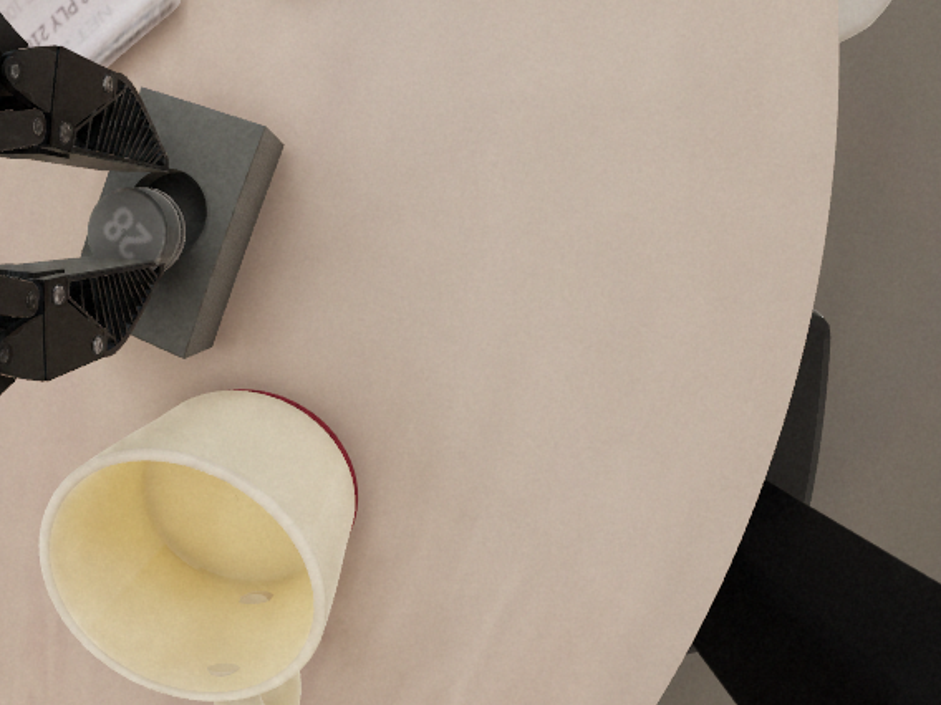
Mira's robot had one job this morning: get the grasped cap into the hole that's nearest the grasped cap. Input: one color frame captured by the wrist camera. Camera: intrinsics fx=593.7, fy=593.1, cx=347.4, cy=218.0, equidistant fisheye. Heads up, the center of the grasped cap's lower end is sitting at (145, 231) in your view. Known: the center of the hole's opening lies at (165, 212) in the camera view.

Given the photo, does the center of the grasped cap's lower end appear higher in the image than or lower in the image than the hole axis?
Lower
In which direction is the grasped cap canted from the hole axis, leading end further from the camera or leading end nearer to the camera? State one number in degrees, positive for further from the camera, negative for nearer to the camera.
1.8
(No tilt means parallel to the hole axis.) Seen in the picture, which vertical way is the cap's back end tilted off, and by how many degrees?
Down, 4.1°
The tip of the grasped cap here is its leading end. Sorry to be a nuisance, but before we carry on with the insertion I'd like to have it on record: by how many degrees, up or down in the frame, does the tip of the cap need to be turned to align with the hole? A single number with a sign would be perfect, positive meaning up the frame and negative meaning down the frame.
-4.1°
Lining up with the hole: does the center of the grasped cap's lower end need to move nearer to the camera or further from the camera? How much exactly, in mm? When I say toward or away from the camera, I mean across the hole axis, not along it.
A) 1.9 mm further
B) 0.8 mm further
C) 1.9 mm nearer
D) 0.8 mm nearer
C
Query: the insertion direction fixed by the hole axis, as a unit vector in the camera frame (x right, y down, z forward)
[0.09, 0.08, 0.99]
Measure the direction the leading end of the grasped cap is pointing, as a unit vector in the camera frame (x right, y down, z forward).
[0.07, 0.00, 1.00]
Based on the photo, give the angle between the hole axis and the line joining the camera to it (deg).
23.2°
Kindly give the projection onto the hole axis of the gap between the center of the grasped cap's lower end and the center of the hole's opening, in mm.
9.9 mm
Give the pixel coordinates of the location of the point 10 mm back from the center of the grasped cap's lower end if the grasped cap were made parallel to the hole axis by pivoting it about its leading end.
(133, 230)
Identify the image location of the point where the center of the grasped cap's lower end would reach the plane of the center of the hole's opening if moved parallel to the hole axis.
(156, 233)
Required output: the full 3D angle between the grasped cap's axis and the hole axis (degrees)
4.4°
